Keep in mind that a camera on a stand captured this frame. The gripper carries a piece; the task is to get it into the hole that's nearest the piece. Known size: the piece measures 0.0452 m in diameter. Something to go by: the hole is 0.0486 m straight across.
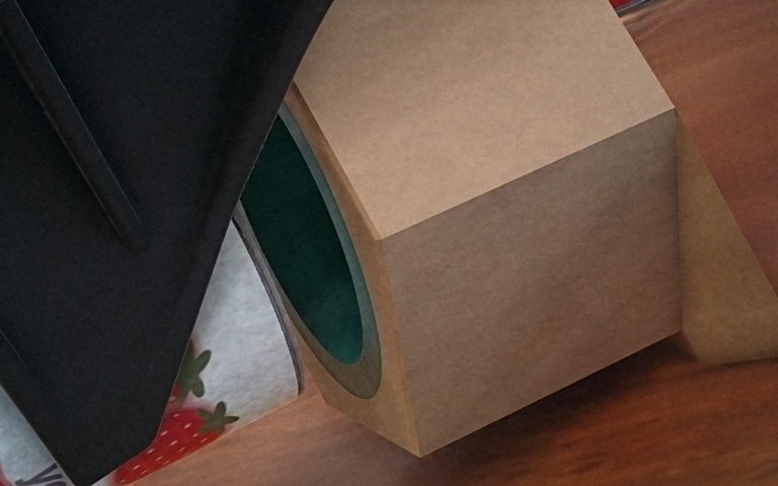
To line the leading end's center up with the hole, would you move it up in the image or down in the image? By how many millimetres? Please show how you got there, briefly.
Leading end at (234, 257), hole at (284, 214)
Gap along the axis ≈ 9.2 mm
Pushed straight in, it lands at (290, 232)
Its miss has a component of 19.7 px down in the image
Scale that way ≈ 6.77 px/mm
Offset = 19.7 / 6.77 = 2.9 mm
Answer: up, 2.9 mm
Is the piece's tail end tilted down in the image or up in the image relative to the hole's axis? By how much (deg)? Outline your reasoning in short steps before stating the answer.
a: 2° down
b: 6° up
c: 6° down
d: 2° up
Leading end at (234, 257)
10 mm back along its center line: (173, 287)
If it were straight, that would be at (172, 285)
The difference has a component of 2.6 px down in the image
At about 6.89 px/mm, that's 2.6 / 6.89 = 0.4 mm
Its tail end leans asin(0.4 / 10) = 2° that way, so its leading end points up in the image
Answer: a
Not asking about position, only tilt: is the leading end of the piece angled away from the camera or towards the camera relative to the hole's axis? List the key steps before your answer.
If it were straight, the piece would be seen about 79° from end-on
It's seen about 81° from end-on
Its tail end leans 81 - 79 = 2° away from the camera, so its leading end points towards the camera
Answer: towards
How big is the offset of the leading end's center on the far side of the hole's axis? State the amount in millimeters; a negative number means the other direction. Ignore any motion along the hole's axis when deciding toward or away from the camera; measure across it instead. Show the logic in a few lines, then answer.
Leading end at (234, 257), hole at (284, 214)
Gap along the axis ≈ 9.2 mm
Pushed straight in, it lands at (290, 232)
Its miss has a component of 1.6 px away from the camera
Scale that way ≈ 1.57 px/mm
Offset = 1.6 / 1.57 = 1.0 mm
Answer: 1.0
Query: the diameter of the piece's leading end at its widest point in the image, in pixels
305 px
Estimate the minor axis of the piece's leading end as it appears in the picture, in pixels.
48 px
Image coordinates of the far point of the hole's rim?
(252, 229)
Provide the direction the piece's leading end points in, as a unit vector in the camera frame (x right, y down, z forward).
[0.87, -0.43, 0.23]
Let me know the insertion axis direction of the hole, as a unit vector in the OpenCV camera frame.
[0.88, -0.40, 0.28]
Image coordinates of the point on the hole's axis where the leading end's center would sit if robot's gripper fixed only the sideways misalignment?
(227, 239)
